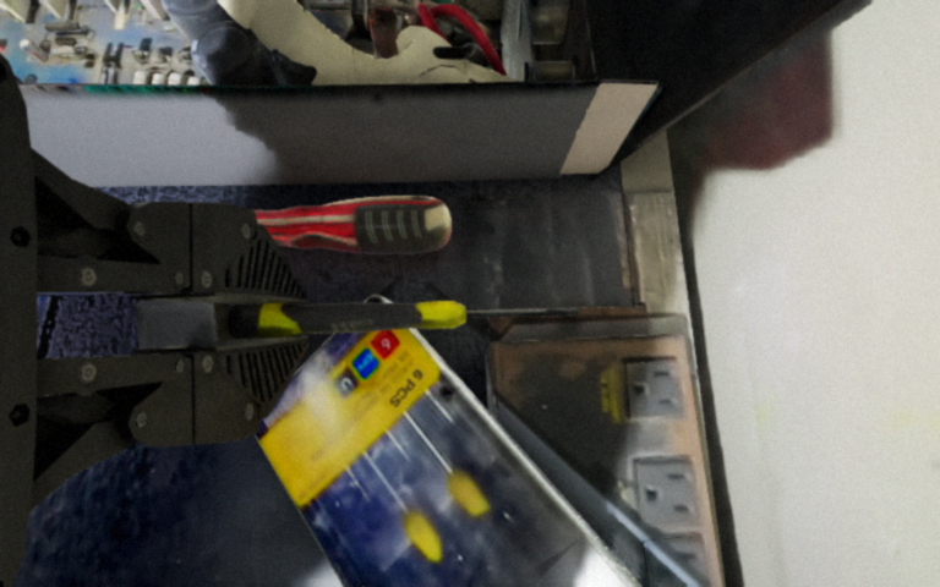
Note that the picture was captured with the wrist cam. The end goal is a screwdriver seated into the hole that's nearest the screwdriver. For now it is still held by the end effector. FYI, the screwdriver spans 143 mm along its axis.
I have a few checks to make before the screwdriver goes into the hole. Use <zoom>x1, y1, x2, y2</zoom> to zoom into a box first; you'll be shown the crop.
<zoom>210, 230, 390, 410</zoom>
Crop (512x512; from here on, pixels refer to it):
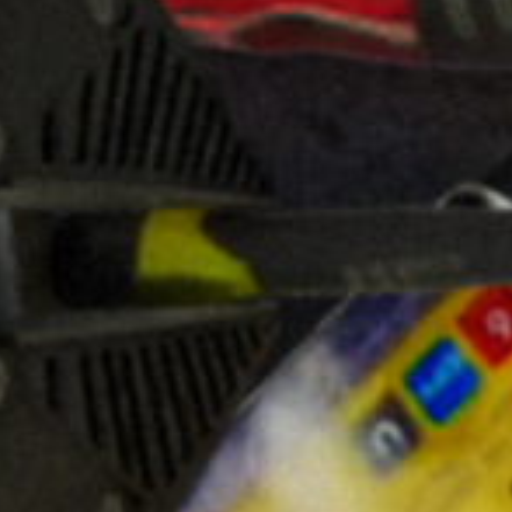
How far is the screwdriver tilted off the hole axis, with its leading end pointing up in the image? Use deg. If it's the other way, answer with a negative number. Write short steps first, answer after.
Leading end at (69, 261)
50 mm back along its center line: (418, 251)
If it were straight, that would be at (418, 247)
The difference has a component of 3.9 px down in the image
At about 6.83 px/mm, that's 3.9 / 6.83 = 0.6 mm
Its tail end leans asin(0.6 / 50) = 1° that way, so its leading end points up in the image
Answer: 1
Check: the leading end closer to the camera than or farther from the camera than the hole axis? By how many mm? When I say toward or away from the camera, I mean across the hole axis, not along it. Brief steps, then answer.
Leading end at (69, 261), hole at (72, 259)
Gap along the axis ≈ 0.6 mm
Pushed straight in, it lands at (64, 261)
Its miss has a component of 8.0 px closer to the camera
Scale that way ≈ 3.0 px/mm
Offset = 8.0 / 3.0 = 2.7 mm
Answer: 2.7 mm closer
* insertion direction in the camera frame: [-1.00, 0.04, -0.05]
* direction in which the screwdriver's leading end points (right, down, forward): [-1.00, 0.03, -0.05]
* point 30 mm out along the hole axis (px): (280, 251)
